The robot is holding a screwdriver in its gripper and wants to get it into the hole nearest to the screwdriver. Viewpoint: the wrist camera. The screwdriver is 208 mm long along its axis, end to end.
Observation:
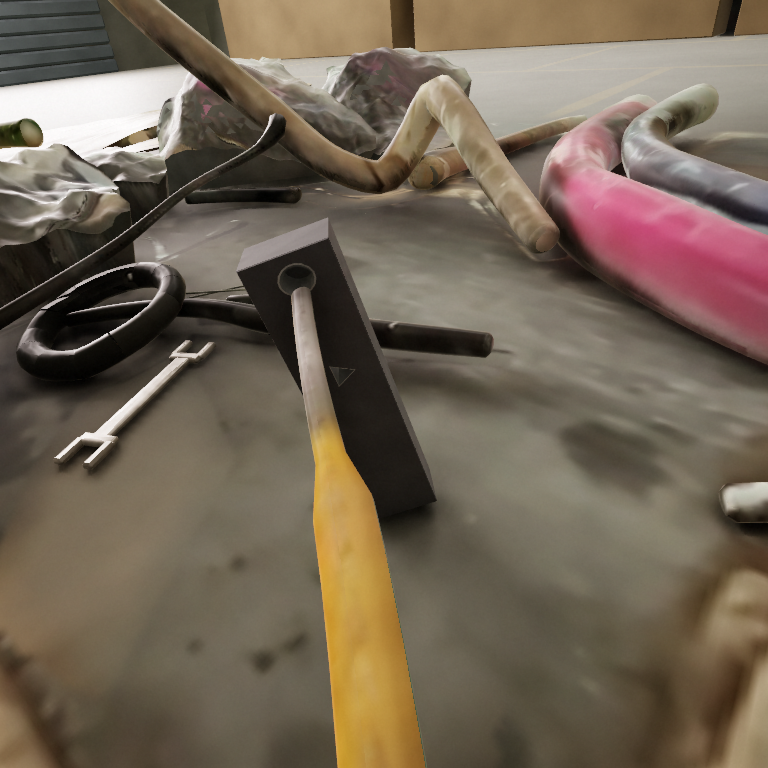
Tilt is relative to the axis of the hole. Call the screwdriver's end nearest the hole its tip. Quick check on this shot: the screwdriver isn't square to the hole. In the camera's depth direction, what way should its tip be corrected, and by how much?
Away from the camera, 8°
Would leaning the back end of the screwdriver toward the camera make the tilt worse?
No
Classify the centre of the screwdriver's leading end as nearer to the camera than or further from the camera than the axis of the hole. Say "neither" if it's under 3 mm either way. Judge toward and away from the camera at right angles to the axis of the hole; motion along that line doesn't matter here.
neither
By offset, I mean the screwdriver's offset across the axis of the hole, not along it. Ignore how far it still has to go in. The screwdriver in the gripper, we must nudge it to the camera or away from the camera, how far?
To the camera, 1.6 mm.
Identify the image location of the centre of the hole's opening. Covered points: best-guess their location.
(296, 280)
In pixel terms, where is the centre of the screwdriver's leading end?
(300, 292)
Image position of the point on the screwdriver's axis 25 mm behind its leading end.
(310, 357)
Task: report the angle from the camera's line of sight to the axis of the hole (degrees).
23
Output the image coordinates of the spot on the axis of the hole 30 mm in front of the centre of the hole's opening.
(290, 338)
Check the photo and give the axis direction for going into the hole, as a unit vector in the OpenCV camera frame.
[-0.09, -0.56, 0.82]
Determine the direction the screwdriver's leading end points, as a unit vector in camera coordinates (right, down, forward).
[-0.20, -0.67, 0.72]
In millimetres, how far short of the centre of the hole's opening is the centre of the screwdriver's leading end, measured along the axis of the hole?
3.8 mm
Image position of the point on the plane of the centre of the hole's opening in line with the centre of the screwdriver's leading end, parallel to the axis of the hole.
(301, 286)
